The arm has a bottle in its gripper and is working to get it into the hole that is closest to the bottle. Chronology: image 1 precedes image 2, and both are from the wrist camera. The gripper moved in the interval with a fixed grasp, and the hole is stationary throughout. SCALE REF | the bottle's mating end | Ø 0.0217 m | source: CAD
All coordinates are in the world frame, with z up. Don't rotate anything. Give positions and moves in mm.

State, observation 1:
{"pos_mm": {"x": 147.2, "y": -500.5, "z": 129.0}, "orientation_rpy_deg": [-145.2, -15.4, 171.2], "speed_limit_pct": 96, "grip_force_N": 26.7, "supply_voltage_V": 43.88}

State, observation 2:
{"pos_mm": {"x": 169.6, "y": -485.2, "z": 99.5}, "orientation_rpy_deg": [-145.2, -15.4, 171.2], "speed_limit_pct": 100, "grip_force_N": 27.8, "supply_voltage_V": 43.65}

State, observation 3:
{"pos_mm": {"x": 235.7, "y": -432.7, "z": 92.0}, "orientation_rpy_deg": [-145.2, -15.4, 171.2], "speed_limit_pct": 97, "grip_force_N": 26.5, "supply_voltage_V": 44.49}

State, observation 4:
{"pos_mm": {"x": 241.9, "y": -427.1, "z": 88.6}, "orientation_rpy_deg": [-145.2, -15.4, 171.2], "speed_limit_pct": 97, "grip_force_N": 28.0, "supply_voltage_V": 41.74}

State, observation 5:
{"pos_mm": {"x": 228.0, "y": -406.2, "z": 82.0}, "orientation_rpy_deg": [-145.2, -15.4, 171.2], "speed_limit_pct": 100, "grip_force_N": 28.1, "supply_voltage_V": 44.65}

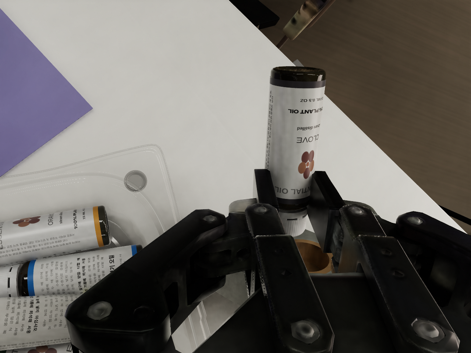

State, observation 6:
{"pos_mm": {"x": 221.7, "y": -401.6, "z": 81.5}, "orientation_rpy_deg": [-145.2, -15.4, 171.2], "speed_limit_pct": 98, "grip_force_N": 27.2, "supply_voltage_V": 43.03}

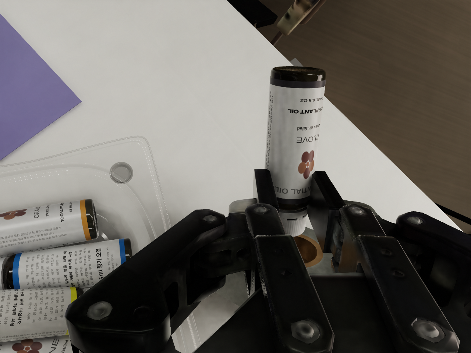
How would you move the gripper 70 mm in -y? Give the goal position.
{"x": 221.7, "y": -471.6, "z": 81.5}
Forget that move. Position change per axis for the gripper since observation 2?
{"x": 52.1, "y": 83.6, "z": -18.0}
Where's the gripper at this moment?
{"x": 221.7, "y": -401.6, "z": 81.5}
